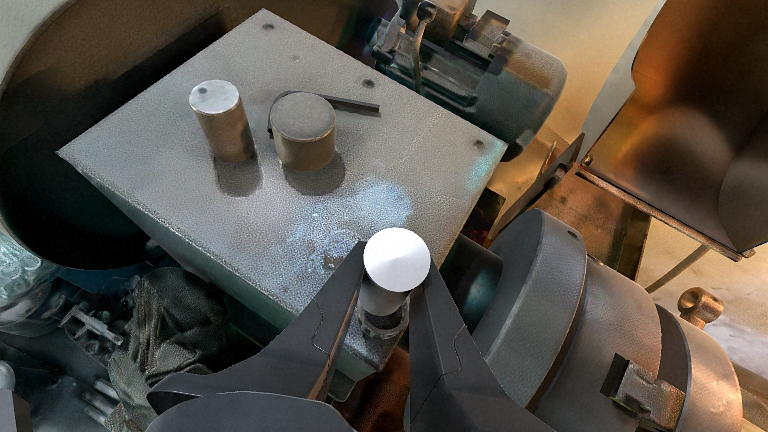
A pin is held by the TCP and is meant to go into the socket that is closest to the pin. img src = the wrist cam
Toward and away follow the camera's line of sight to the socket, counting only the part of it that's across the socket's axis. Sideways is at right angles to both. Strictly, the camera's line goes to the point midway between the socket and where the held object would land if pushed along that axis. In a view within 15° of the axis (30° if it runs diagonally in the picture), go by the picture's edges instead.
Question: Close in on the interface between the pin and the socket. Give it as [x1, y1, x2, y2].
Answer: [320, 230, 460, 370]
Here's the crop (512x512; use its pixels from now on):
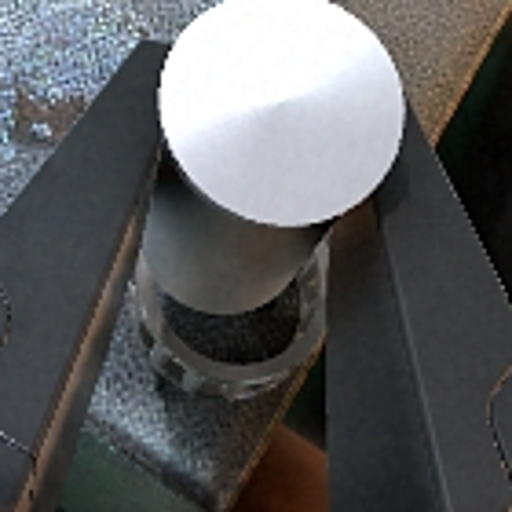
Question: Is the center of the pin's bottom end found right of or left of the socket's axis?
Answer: left
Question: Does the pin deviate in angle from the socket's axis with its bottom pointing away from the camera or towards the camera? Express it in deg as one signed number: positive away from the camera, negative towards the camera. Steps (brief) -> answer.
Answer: Bottom at x=222, y=230
30 mm back along its center line: x=257, y=154
If it were straight, that would be at x=262, y=151
The difference has a component of 5.6 px towards the camera
At about 9.64 px/mm, that's 5.6 / 9.64 = 0.6 mm
Its top leans asin(0.6 / 30) = 1° that way, so its bottom points away from the camera
=> 1
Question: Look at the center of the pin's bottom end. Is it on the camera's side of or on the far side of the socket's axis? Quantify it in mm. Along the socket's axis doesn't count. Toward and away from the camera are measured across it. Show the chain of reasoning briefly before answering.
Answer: Bottom at x=222, y=230, socket at x=238, y=278
Gap along the axis ≈ 6.4 mm
Pushed straight in, it lands at x=215, y=243
Its miss has a component of 17.5 px away from the camera
Scale that way ≈ 8.06 px/mm
Offset = 17.5 / 8.06 = 2.2 mm
=> 2.2 mm to the far side
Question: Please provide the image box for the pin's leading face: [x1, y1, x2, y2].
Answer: [138, 149, 304, 315]
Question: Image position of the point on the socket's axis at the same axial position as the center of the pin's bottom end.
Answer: x=246, y=266
